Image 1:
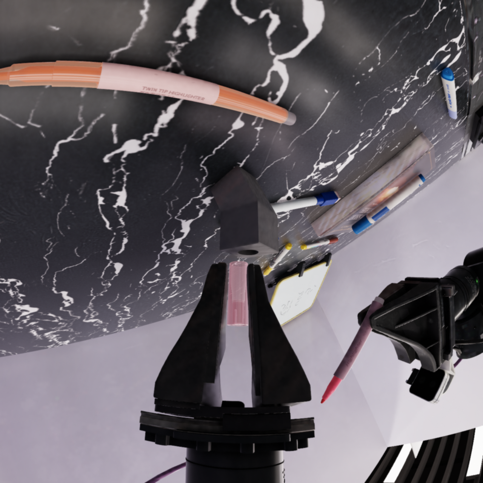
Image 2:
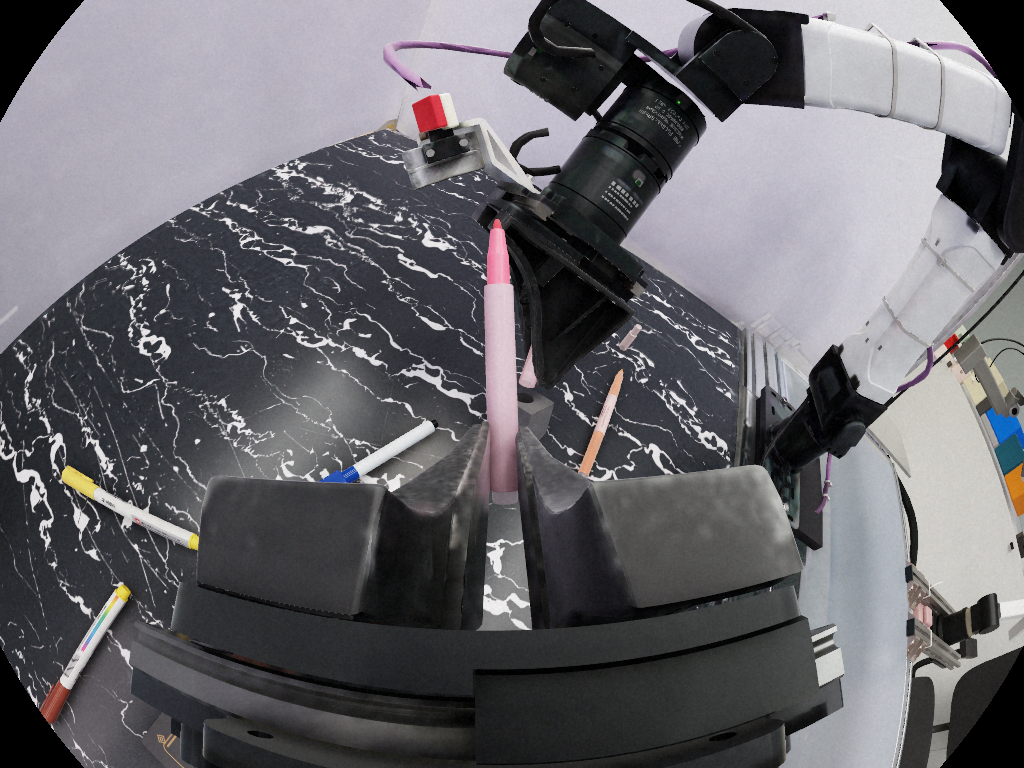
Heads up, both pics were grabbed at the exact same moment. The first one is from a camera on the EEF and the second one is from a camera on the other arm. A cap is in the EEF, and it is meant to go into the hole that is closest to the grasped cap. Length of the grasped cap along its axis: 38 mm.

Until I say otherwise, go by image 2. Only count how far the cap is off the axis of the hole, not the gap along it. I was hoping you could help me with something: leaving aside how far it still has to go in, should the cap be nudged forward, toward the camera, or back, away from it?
forward
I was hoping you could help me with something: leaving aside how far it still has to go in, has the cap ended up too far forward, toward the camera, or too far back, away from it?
back
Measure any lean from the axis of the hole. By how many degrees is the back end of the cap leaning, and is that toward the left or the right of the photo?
6°, toward the right.
